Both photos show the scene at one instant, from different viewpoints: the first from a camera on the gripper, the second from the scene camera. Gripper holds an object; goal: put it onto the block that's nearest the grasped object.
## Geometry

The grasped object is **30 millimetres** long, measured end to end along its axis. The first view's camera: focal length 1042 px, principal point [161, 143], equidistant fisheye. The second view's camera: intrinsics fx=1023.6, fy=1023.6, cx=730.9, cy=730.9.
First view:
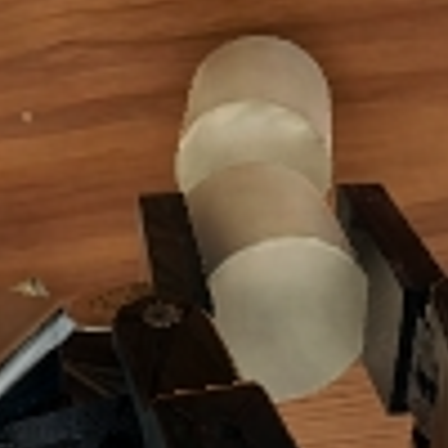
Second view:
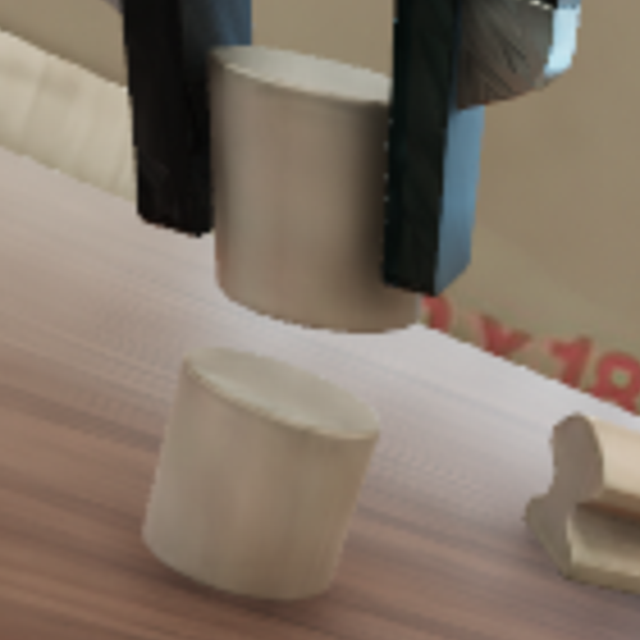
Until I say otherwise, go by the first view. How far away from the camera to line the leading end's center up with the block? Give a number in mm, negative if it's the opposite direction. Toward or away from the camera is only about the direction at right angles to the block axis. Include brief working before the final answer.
The first view: leading end at [249, 237], block at [253, 171]
The second view: leading end at [322, 299], block at [287, 388]
Let g be the gap along the axis, d the offset away from the first view's camera, and s the offset to the right in the first view
s ≈ 0.1 mm
In the first view it looks 11.4 mm out along the axis: 0.51 g + 0.86 d = 11.4
In the second view it looks 14.4 mm out along the axis: 0.96 g + 0.28 d + 0.09 s = 14.4
Solving: g = 13.5 mm, d = 5.3 mm
Final answer: -5.3
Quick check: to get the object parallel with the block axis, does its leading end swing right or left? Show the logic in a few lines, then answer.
Leading end at [249, 237]
30 mm back along its center line: [282, 323]
If it were straight, that would be at [242, 349]
The difference has a component of 38.3 px right
At about 6.71 px/mm, that's 38.3 / 6.71 = 5.7 mm
Its back end leans asin(5.7 / 30) = 11° that way, so its leading end points left
Final answer: Right
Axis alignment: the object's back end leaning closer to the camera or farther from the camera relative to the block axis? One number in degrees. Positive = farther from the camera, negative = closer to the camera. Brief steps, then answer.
Leading end at [249, 237]
30 mm back along its center line: [282, 323]
If it were straight, that would be at [242, 349]
The difference has a component of 24.1 px closer to the camera
At about 5.16 px/mm, that's 24.1 / 5.16 = 4.7 mm
Its back end leans asin(4.7 / 30) = 9° that way, so its leading end points farther from the camera
Final answer: -9
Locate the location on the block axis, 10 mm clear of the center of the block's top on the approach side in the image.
[251, 201]
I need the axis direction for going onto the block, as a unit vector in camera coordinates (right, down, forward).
[0.11, -0.48, 0.87]
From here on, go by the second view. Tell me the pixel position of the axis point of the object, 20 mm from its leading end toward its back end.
[324, 155]
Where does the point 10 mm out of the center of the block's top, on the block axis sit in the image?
[304, 325]
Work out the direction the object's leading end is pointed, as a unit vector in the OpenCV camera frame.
[-0.24, 0.78, 0.58]
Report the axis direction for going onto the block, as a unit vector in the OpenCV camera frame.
[-0.43, 0.80, 0.42]
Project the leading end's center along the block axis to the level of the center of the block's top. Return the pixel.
[300, 383]
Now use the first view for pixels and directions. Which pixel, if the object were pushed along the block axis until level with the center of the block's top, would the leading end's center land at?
[252, 196]
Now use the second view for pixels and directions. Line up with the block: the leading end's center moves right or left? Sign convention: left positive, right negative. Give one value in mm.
+1.5
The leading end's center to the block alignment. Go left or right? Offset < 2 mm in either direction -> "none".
none
